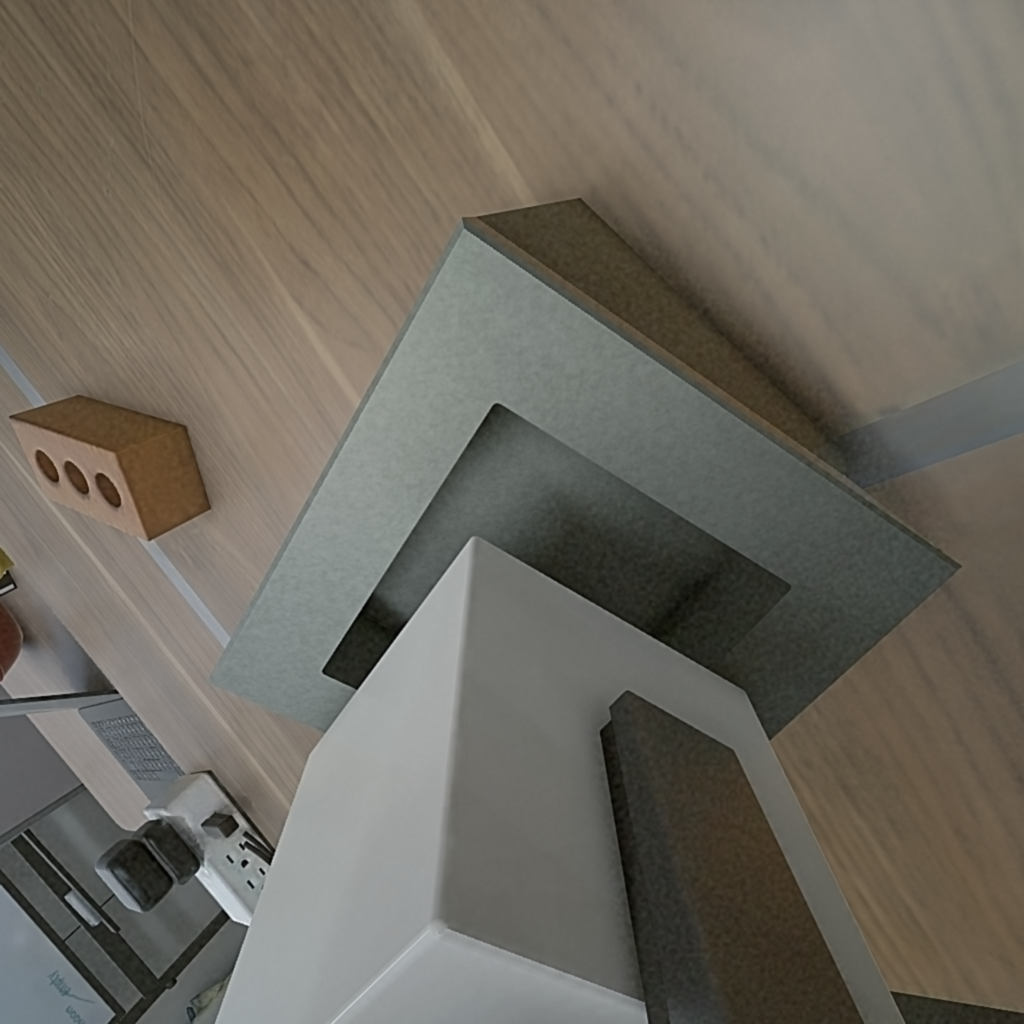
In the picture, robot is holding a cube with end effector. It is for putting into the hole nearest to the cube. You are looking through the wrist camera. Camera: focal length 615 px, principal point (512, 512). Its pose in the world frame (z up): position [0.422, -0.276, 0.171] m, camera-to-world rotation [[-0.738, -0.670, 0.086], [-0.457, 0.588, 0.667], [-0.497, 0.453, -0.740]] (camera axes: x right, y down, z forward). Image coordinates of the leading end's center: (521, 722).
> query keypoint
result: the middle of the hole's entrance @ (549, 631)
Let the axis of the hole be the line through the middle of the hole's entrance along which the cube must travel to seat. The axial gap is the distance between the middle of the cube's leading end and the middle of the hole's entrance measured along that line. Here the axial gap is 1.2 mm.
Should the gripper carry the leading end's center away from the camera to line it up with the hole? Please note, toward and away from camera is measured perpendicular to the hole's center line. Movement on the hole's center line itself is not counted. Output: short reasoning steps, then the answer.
Leading end at (521, 722), hole at (549, 631)
Gap along the axis ≈ 1.2 mm
Pushed straight in, it lands at (521, 718)
Its miss has a component of 85.4 px away from the camera
Scale that way ≈ 3.89 px/mm
Offset = 85.4 / 3.89 = 22.0 mm
=> no

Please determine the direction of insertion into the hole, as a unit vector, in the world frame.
[0.38, 0.35, -0.86]

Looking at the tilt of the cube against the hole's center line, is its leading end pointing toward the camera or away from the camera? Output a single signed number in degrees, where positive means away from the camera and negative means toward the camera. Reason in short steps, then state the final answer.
Leading end at (521, 722)
50 mm back along its center line: (529, 1004)
If it were straight, that would be at (530, 999)
The difference has a component of 5.1 px away from the camera
At about 4.12 px/mm, that's 5.1 / 4.12 = 1.2 mm
Its back end leans asin(1.2 / 50) = 1° that way, so its leading end points toward the camera
=> -1

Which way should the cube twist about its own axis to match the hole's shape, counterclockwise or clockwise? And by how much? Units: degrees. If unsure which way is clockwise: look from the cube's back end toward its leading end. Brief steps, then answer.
Across its leading end, its midline runs from (383, 654) to (642, 782)
Matched to the hole, that would run from (380, 656) to (644, 780)
So it's rolled about 1° clockwise
=> counterclockwise, 1°

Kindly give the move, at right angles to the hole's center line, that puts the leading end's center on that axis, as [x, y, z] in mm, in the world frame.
[8.8, -20.7, -4.6]

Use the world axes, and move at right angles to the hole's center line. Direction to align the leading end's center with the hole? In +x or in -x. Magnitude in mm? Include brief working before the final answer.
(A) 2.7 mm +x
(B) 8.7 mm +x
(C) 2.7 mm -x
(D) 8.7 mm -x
Move right ≈ 6.7 mm, along [-0.69, -0.51, -0.51]
Move away from the camera ≈ -21.9 mm, along [-0.61, 0.79, 0.05]
x: 6.7 × -0.69 + -21.9 × -0.61 = 8.7 mm
=> B

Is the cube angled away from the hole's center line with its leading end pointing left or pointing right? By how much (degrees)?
0°

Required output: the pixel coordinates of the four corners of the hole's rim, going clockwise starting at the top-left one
(495, 400), (793, 586), (587, 795), (320, 672)

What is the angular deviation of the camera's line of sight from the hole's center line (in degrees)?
37°

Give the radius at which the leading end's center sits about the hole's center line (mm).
23.0 mm
